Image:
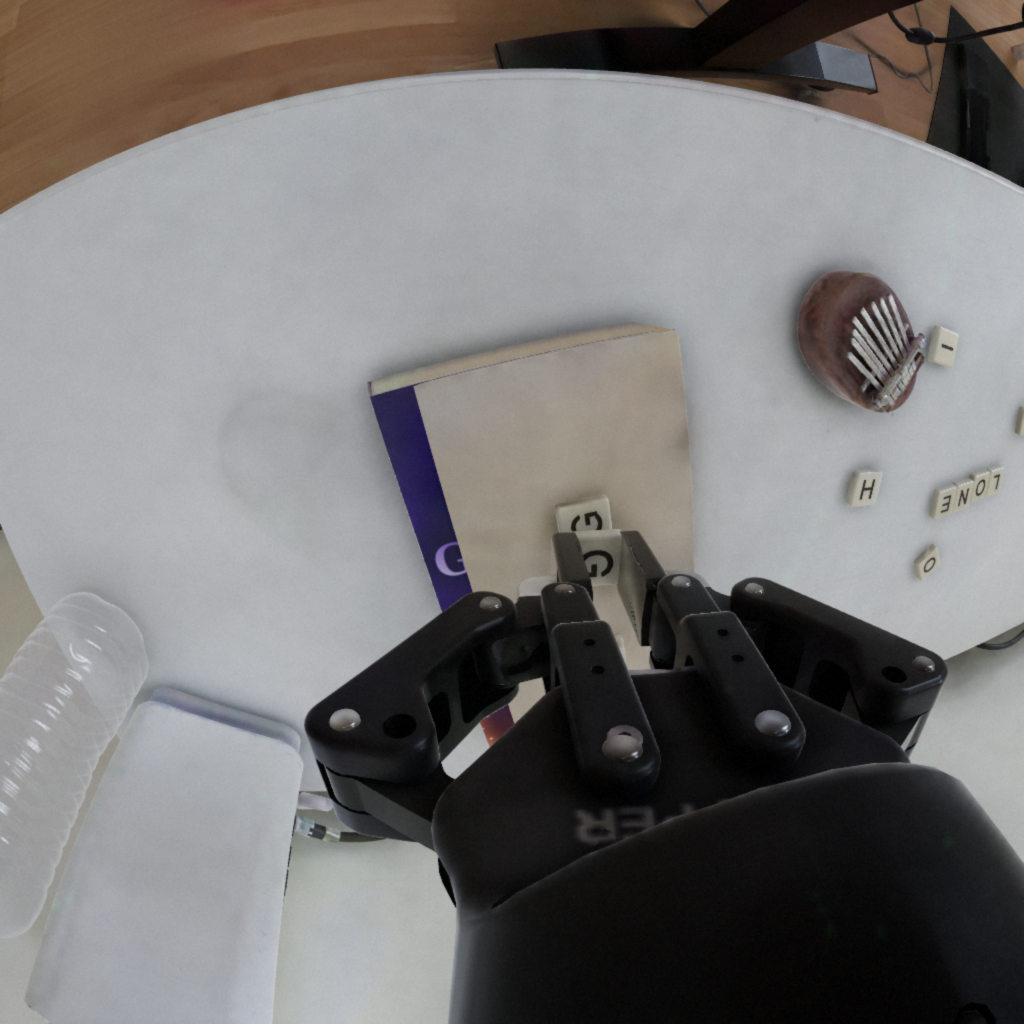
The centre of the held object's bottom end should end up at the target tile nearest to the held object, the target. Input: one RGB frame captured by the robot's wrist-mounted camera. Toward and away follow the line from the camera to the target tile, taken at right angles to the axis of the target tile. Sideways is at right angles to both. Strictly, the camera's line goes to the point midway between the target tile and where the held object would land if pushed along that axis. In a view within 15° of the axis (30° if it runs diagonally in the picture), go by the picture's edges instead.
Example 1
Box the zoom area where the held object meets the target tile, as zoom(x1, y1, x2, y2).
zoom(480, 450, 640, 610)
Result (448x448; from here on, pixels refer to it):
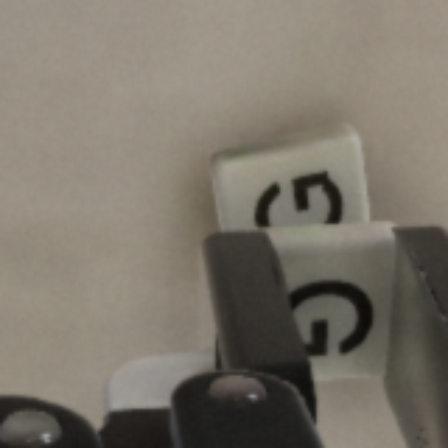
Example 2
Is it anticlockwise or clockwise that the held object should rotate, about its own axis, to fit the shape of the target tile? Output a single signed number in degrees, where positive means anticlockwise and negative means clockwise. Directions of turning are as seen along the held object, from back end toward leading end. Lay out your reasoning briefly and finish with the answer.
Across its leading end, its midline runs from (237, 298) to (394, 288)
Matched to the target tile, that would run from (237, 308) to (394, 279)
So it's rolled about 8° clockwise
Answer: 8
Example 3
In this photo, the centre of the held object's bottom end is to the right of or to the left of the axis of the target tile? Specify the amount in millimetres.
left, 2.1 mm
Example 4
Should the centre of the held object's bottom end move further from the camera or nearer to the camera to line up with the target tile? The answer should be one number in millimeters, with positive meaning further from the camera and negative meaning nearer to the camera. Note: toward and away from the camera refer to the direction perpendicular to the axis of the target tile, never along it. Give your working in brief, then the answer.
Leading end at (316, 293), target tile at (297, 215)
Gap along the axis ≈ 14.7 mm
Pushed straight on, it lands at (288, 235)
Its miss has a component of 13.8 px further from the camera
Scale that way ≈ 6.64 px/mm
Offset = 13.8 / 6.64 = 2.1 mm
Answer: -2.1
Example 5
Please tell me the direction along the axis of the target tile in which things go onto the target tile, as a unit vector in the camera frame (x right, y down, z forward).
[-0.11, -0.44, 0.89]
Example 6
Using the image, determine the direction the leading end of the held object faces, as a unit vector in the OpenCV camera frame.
[-0.02, -0.45, 0.89]
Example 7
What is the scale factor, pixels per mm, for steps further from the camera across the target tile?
6.7
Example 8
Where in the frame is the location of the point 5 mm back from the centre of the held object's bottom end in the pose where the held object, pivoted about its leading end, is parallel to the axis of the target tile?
(326, 315)
